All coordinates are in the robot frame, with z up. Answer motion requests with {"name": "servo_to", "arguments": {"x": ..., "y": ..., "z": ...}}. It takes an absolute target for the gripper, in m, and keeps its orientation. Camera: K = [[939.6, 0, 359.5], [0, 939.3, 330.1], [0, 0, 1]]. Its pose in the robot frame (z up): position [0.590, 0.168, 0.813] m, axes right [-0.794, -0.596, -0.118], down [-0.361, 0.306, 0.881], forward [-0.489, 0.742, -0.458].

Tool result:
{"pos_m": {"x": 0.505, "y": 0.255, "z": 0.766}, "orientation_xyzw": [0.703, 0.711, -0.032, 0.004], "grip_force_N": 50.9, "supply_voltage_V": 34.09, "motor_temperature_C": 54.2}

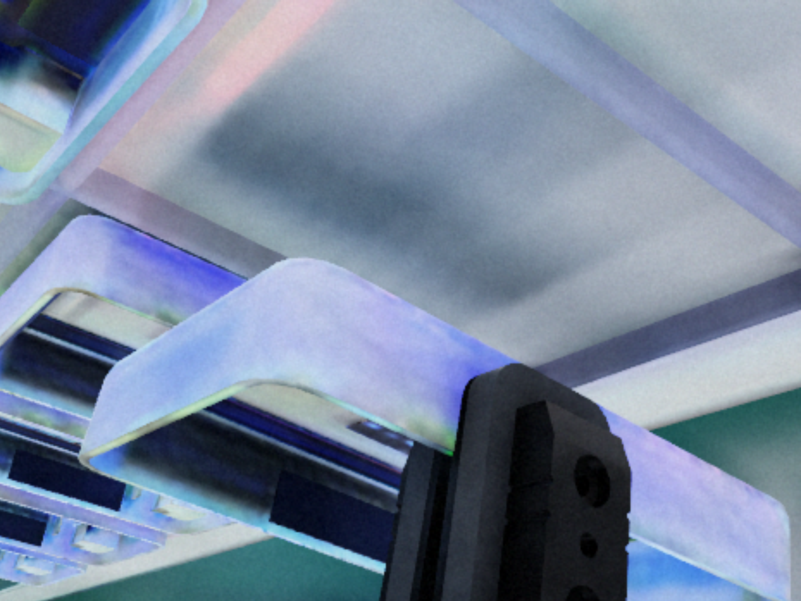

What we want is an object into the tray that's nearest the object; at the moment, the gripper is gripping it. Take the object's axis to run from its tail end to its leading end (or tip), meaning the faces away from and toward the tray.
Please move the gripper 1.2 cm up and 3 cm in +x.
{"name": "servo_to", "arguments": {"x": 0.535, "y": 0.255, "z": 0.778}}
